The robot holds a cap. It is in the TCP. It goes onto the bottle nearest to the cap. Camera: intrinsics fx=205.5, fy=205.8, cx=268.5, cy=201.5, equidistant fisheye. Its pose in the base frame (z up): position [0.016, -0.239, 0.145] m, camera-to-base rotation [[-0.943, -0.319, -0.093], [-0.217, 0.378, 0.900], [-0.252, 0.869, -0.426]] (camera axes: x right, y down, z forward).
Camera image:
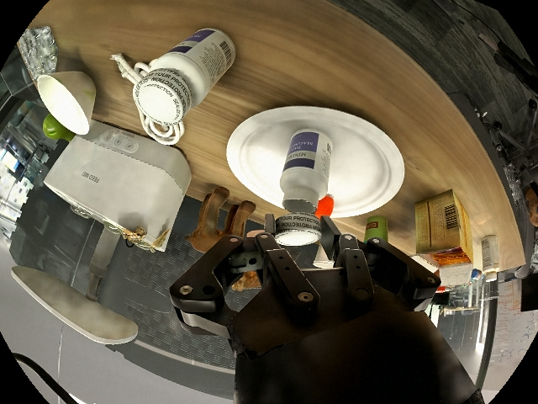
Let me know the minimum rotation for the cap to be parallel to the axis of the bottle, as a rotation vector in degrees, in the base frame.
[-7, 14, 0]

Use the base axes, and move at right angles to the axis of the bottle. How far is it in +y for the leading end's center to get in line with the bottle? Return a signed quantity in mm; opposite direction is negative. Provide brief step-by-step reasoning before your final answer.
Move right ≈ -0.4 mm, along [-0.96, -0.27, 0.00]
Move away from the camera ≈ 4.0 mm, along [-0.27, 0.96, 0.00]
y: -0.4 × -0.27 + 4.0 × 0.96 = 3.9 mm
=> +3.9

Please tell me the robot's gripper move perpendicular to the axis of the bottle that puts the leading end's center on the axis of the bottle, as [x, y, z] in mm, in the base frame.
[-0.7, 3.9, 0.0]

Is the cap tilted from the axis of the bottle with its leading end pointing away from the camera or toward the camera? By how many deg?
Away, 3 degrees

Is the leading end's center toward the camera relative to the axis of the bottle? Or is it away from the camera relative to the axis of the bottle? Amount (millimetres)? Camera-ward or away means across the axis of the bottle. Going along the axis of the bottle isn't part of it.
Toward, 4.0 mm

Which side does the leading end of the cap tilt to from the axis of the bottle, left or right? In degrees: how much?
Left, 15 degrees

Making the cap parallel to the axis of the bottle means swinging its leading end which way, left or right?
Right

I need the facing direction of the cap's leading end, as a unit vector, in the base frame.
[0.23, 0.12, -0.96]

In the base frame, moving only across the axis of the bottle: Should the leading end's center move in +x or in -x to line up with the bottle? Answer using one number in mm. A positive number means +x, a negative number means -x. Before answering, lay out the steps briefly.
Move right ≈ -0.4 mm, along [-0.96, -0.27, 0.00]
Move away from the camera ≈ 4.0 mm, along [-0.27, 0.96, 0.00]
x: -0.4 × -0.96 + 4.0 × -0.27 = -0.7 mm
=> -0.7

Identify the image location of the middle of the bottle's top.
(299, 207)

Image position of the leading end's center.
(296, 221)

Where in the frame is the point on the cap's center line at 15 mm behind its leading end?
(297, 238)

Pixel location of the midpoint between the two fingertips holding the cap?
(296, 225)

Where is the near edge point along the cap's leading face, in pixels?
(298, 211)

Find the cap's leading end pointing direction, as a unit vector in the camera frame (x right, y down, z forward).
[0.00, -0.87, 0.50]

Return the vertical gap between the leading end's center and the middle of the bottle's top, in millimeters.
15.5 mm

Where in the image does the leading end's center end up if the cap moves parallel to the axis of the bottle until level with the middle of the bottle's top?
(300, 205)
